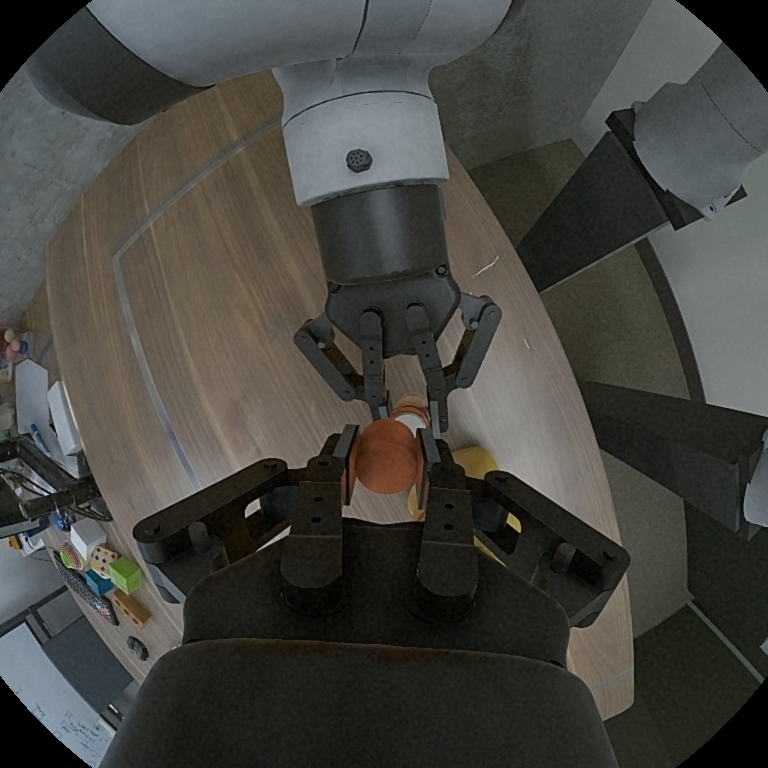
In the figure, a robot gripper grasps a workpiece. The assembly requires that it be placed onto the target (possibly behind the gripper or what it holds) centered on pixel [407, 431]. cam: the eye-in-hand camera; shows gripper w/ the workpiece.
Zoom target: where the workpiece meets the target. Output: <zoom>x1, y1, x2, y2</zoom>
<zoom>310, 380, 430, 500</zoom>
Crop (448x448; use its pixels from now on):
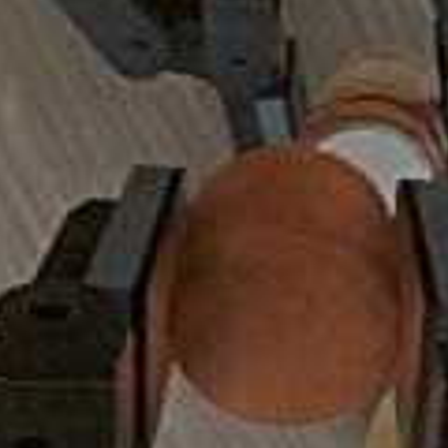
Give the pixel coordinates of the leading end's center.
(289, 241)
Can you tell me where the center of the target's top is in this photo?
(362, 193)
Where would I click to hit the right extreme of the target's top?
(434, 195)
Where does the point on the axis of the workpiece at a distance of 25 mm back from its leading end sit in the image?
(285, 335)
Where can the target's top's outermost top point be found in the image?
(363, 123)
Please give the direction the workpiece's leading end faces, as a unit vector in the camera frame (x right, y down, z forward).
[0.03, -0.26, 0.97]
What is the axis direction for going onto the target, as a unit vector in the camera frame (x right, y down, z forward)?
[0.13, -0.09, 0.99]
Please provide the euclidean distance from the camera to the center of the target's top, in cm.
19.9 cm
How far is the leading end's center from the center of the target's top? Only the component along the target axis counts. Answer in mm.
Hard to tell from nearly end-on: about 34 to 55 mm. A side view would settle it.
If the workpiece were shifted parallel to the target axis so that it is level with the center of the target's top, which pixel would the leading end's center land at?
(317, 179)
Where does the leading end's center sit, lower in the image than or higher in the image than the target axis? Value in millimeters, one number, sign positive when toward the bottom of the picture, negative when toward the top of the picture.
-2.1
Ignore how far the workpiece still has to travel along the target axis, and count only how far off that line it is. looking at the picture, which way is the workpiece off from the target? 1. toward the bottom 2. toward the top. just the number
2
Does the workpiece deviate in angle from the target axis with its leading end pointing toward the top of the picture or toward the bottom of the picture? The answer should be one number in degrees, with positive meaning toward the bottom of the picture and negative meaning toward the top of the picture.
-10
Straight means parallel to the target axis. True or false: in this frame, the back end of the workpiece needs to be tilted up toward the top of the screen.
True
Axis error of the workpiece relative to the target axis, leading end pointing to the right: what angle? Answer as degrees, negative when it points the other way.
-6
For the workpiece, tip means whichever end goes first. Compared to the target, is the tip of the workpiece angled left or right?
Left.
